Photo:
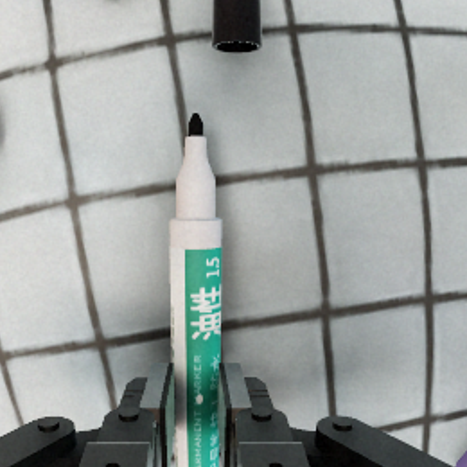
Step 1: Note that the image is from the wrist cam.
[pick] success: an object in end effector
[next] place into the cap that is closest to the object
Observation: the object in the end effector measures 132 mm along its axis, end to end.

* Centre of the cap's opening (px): [237, 47]
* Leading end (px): [195, 113]
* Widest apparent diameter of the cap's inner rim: 40 px
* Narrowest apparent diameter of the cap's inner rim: 10 px
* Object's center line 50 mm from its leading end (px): [196, 280]
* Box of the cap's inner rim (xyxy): [217, 41, 257, 52]
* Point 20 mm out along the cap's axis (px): [237, 110]
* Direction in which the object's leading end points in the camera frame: [0.00, -0.96, -0.29]
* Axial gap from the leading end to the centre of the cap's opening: 21 mm
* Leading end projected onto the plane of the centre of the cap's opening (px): [195, 44]
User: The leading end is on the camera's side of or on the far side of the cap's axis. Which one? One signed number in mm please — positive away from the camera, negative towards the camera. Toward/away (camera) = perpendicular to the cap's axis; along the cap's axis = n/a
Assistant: -3
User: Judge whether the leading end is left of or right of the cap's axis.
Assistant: Left
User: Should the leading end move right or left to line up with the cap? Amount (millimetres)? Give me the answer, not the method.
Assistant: Right, 12 mm
